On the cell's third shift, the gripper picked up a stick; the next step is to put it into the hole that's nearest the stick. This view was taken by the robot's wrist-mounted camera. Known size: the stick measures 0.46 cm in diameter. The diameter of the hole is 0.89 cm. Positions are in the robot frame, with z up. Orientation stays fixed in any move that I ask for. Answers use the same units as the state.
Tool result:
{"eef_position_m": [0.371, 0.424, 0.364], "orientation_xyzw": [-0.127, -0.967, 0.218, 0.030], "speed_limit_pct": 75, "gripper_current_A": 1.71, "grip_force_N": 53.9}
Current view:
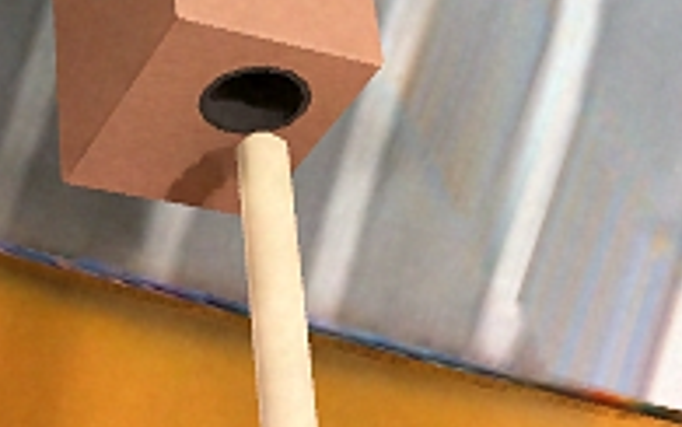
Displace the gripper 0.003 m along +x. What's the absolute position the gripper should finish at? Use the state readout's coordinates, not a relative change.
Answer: [0.374, 0.424, 0.364]
